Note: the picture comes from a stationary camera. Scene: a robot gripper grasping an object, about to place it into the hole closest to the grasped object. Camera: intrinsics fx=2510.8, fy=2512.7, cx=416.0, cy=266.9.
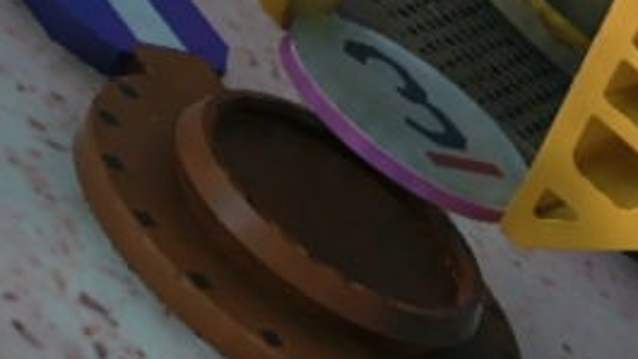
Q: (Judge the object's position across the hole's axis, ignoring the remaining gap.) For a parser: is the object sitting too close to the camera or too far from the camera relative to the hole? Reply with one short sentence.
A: It is too far from the camera.

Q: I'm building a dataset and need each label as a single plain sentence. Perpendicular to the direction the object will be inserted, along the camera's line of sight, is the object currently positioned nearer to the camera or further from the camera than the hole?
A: It is positioned further from the camera.
